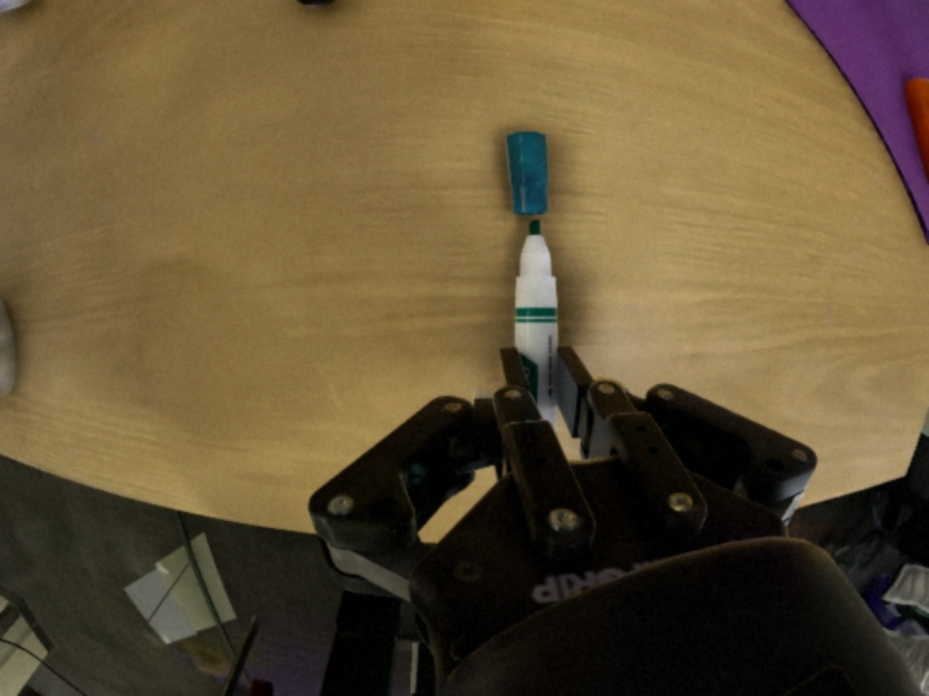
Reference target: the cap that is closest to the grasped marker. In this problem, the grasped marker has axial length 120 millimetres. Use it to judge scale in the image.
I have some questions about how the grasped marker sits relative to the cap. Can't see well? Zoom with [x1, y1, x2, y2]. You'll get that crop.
[450, 190, 600, 340]
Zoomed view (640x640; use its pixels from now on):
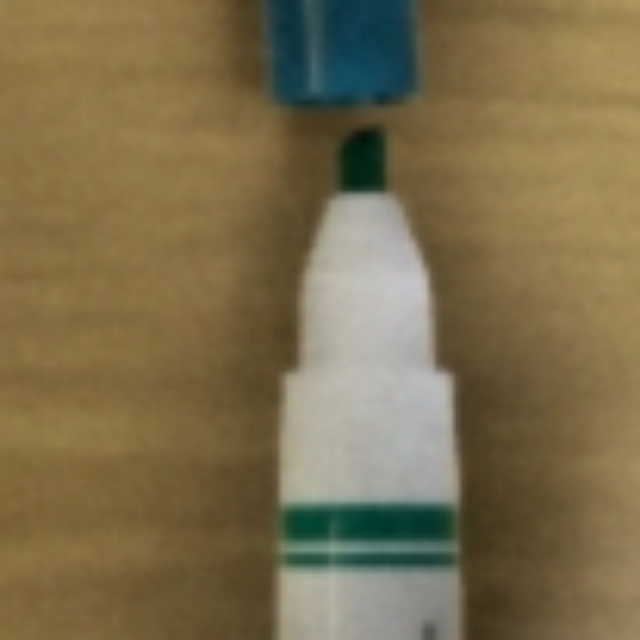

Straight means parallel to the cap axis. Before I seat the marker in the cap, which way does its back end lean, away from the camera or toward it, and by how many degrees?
Toward the camera, by 10 degrees.

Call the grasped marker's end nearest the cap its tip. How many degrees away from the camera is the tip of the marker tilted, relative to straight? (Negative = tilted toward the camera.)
10°

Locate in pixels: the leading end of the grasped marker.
x=365, y=124

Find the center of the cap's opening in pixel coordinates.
x=346, y=101

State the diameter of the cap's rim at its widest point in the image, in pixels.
136 px

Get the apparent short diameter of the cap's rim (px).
11 px

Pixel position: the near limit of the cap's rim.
x=345, y=96

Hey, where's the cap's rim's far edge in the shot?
x=346, y=106

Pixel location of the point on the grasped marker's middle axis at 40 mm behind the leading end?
x=373, y=539

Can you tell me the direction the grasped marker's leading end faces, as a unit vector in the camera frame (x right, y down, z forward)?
[-0.01, -1.00, -0.07]

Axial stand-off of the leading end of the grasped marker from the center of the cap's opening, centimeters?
0.2 cm

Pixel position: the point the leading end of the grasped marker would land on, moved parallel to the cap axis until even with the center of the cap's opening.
x=363, y=102

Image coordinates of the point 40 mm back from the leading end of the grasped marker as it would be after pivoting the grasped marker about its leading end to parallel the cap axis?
x=382, y=533

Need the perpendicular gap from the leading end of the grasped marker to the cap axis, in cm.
0.2 cm
